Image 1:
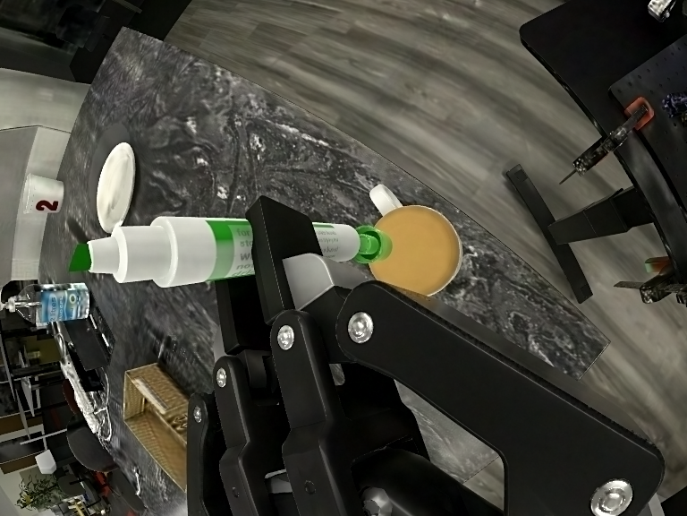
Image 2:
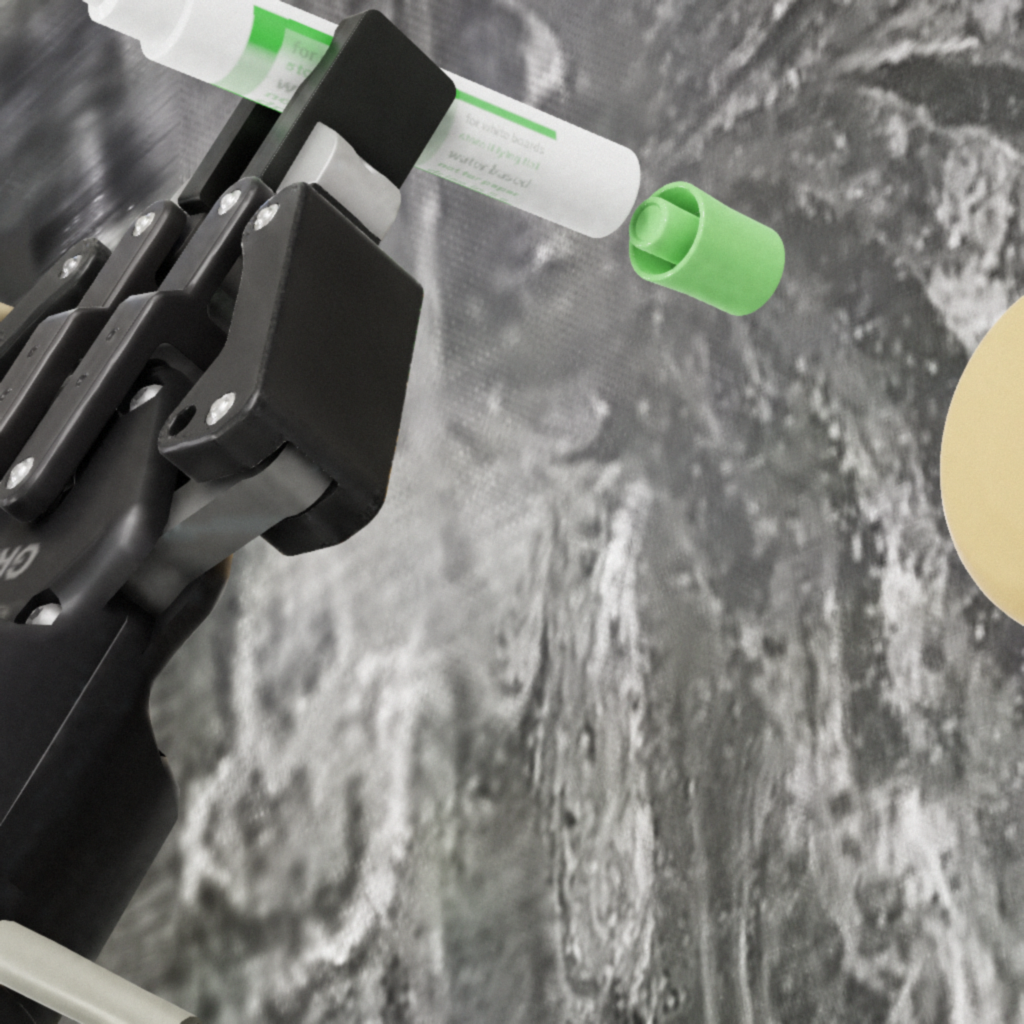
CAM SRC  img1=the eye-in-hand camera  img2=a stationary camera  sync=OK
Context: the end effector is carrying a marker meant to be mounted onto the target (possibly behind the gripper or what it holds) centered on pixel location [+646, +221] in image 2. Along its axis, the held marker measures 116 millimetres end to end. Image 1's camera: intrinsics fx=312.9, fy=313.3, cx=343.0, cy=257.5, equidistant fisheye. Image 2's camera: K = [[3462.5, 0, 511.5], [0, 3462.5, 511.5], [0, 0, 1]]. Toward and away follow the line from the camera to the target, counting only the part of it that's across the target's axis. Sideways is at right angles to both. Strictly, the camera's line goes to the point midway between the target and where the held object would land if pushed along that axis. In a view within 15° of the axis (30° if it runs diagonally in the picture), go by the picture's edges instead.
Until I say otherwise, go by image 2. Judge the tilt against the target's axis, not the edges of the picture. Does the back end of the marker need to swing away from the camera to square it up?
No
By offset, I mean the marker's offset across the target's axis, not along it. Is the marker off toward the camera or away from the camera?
away from the camera
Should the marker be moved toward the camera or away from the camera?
toward the camera
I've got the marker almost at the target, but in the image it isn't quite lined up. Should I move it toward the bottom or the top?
bottom
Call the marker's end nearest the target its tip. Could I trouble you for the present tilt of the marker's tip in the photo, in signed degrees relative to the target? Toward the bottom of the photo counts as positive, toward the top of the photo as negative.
-2.4°
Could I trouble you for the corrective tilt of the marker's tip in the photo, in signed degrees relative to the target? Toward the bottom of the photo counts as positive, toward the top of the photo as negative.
+2.4°
